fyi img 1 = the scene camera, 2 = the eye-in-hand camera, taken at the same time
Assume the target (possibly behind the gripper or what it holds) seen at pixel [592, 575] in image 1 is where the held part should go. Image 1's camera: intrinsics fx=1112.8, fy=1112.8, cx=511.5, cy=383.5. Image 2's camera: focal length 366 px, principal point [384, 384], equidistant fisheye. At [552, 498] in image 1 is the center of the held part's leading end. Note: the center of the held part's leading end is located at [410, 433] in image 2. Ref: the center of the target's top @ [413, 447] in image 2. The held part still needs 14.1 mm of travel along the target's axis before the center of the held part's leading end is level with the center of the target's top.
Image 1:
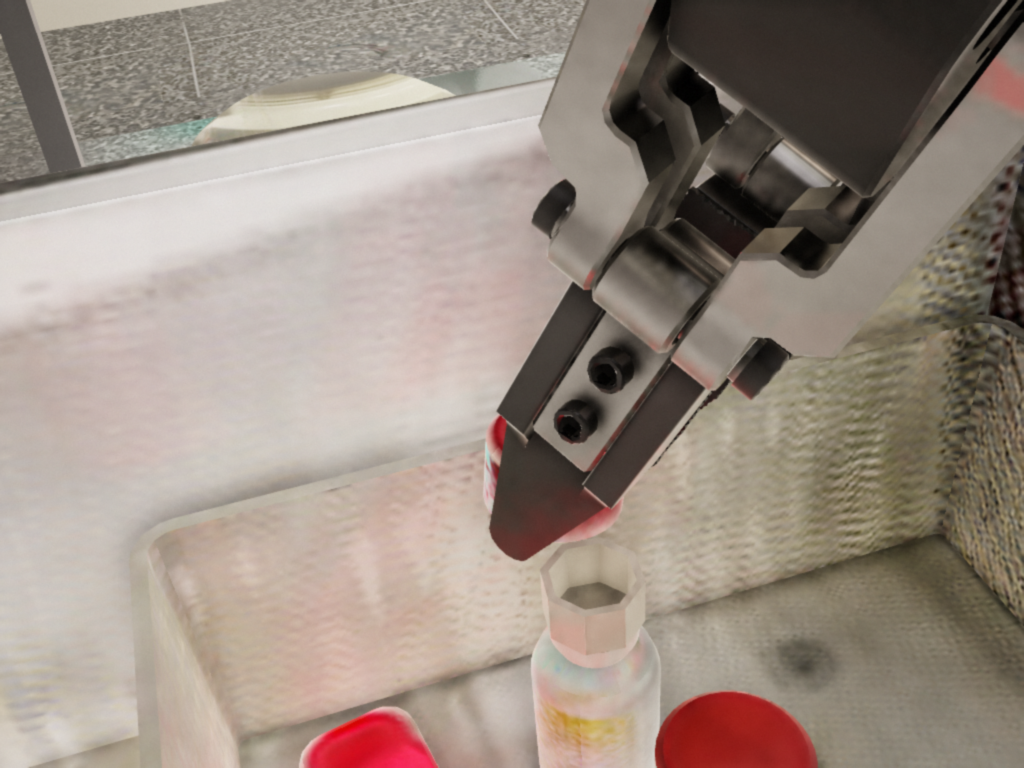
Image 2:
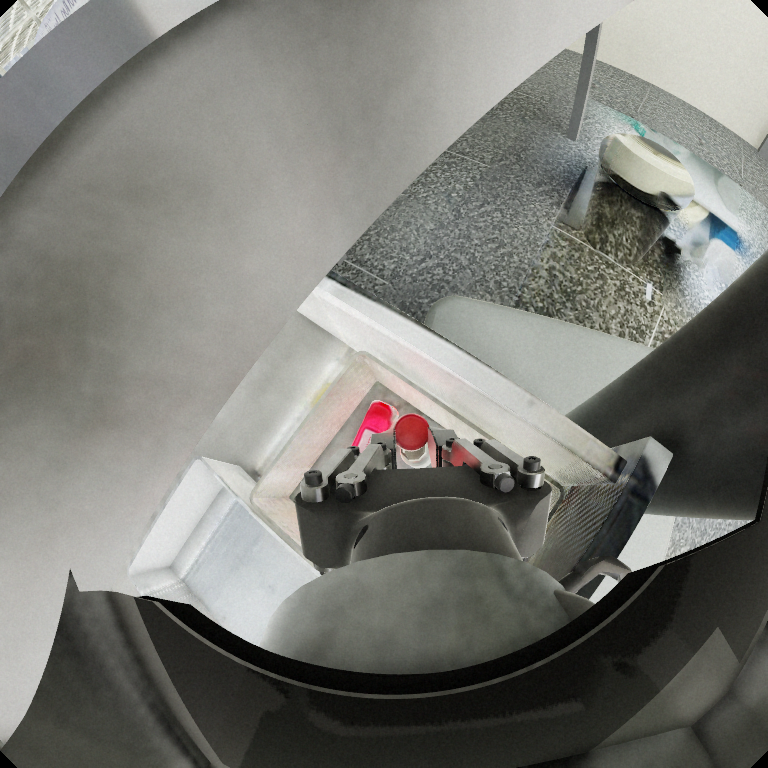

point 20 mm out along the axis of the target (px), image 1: [589, 488]
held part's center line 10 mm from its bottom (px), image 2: [411, 432]
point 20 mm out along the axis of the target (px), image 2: [409, 444]
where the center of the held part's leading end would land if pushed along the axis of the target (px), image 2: [413, 436]
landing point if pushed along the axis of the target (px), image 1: [556, 557]
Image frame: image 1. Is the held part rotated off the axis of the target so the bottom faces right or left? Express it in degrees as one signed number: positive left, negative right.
7
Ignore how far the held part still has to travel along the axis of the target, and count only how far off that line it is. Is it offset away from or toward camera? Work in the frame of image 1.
Away
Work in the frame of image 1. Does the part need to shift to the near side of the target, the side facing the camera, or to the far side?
near
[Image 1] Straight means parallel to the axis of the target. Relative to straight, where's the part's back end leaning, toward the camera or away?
It's leaning away from the camera.
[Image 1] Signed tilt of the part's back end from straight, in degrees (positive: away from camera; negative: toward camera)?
+5°
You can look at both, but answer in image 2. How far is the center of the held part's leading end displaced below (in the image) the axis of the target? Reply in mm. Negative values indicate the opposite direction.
-7
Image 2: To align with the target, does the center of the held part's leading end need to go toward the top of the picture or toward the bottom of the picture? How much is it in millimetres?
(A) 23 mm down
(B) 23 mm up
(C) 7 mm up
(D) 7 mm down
D
